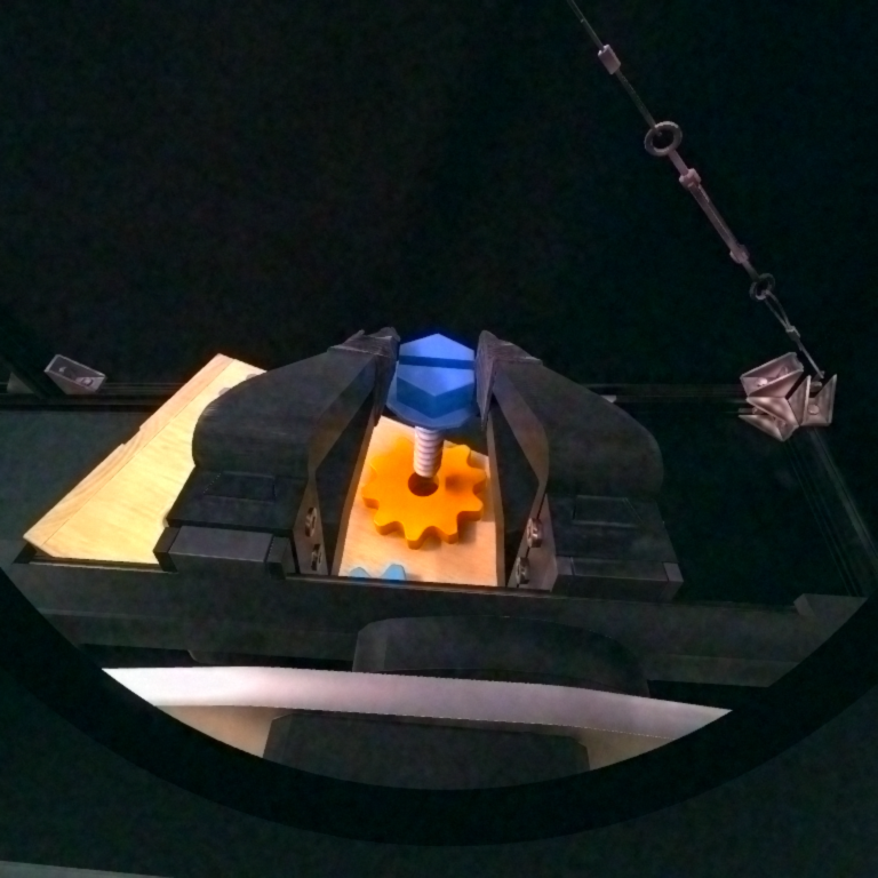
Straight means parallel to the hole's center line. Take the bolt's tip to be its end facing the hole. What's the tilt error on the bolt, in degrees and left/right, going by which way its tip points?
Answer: 7° left

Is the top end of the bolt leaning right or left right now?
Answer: Right

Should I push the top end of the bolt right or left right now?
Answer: Left

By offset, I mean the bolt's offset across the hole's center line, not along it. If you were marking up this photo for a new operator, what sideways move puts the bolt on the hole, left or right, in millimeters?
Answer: Left, 2 mm
